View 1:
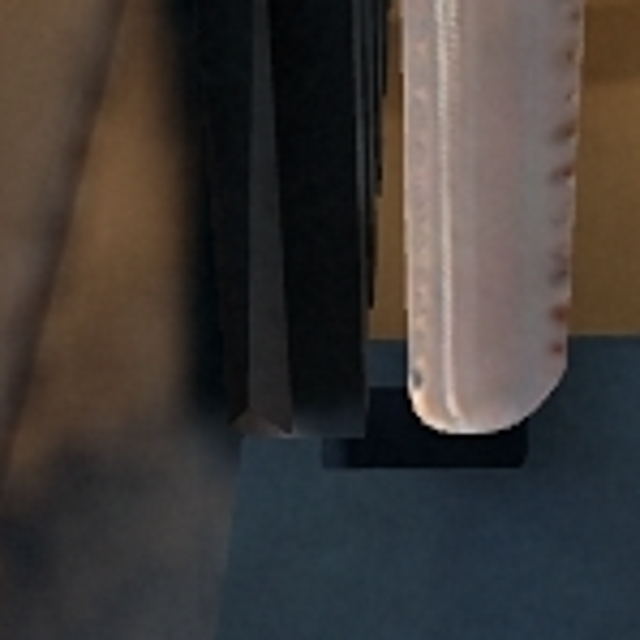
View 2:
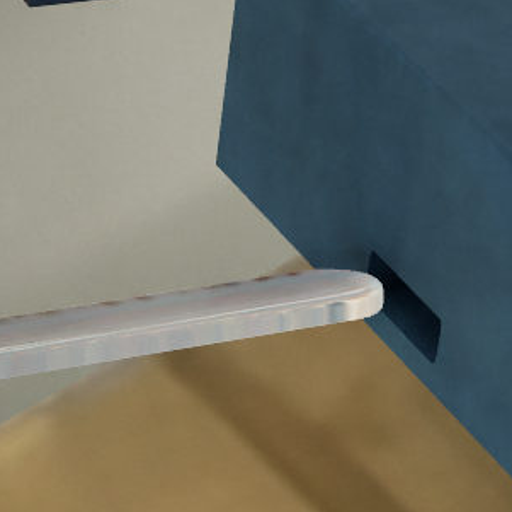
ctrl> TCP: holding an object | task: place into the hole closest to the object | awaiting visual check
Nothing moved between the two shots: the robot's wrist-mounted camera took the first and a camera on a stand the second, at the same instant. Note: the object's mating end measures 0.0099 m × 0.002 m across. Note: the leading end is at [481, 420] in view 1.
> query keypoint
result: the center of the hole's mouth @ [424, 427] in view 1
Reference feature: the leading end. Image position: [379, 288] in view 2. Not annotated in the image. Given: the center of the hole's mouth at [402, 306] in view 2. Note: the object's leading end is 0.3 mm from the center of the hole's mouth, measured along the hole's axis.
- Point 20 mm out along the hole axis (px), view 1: [380, 215]
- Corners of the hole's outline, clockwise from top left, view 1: [328, 388], [528, 384], [526, 467], [317, 470]
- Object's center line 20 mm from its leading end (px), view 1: [484, 205]
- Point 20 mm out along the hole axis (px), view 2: [222, 351]
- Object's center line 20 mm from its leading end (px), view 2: [188, 318]
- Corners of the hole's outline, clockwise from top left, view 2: [371, 248], [442, 321], [434, 366], [364, 292]
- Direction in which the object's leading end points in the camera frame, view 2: [0.84, -0.14, 0.52]
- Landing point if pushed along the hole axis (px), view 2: [382, 287]
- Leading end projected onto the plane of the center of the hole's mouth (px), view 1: [481, 424]
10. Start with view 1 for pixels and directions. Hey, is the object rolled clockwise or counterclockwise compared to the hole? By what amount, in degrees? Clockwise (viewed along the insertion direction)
Counterclockwise, 14°
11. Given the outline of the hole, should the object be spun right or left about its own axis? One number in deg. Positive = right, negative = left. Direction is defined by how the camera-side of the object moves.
-14
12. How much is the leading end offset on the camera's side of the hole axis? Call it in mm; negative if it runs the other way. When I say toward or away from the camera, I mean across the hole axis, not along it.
0.8
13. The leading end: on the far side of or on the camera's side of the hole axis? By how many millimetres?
Camera's side, 0.8 mm
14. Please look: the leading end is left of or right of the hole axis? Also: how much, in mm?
Right, 3.6 mm
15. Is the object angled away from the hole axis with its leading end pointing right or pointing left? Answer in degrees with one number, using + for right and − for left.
-7
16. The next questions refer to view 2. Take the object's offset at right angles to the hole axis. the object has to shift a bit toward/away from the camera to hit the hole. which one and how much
toward, 2.9 mm
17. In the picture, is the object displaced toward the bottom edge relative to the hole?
No
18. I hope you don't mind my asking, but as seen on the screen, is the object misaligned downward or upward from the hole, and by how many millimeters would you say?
Upward, 2.3 mm
